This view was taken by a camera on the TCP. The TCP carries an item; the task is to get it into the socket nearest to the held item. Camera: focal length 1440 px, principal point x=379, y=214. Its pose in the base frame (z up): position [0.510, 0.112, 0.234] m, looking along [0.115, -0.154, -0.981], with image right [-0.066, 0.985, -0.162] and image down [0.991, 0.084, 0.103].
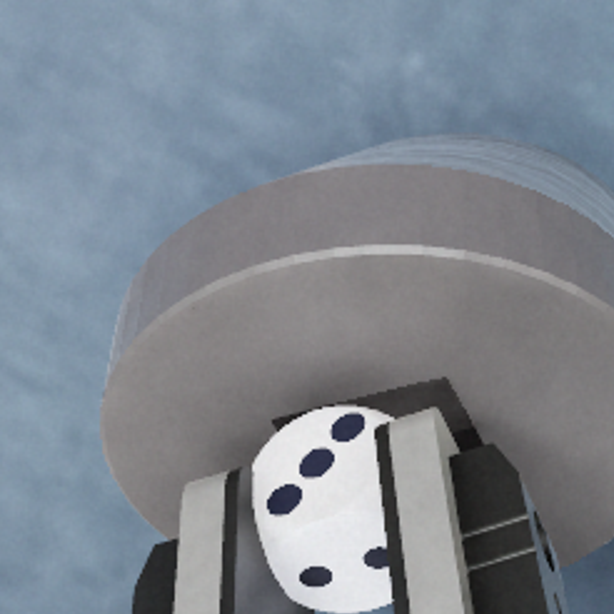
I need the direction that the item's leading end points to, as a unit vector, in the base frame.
[-0.51, -0.22, -0.83]

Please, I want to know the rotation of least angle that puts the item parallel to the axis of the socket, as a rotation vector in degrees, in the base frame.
[2, 6, -3]

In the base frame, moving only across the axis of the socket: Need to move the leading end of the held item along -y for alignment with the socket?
No

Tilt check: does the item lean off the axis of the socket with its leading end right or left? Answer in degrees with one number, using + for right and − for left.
-3.0

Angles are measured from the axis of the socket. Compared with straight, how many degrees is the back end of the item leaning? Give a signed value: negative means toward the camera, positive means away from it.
-6.1°

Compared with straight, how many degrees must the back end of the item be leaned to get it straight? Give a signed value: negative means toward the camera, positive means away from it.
+6.1°

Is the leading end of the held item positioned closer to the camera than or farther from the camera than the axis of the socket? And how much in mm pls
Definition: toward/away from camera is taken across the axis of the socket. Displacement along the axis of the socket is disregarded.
6 mm closer

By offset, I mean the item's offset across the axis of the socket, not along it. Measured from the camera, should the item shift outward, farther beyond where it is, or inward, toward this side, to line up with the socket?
Outward
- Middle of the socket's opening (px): x=390, y=452
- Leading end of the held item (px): x=342, y=454
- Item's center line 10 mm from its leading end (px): x=345, y=520
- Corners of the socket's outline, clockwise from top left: x=268, y=419, x=446, y=376, x=505, y=483, x=339, y=520
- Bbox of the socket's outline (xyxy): [268, 376, 505, 520]
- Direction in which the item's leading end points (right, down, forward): [-0.05, -0.61, 0.79]
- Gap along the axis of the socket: 5 mm
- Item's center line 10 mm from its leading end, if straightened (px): x=341, y=526
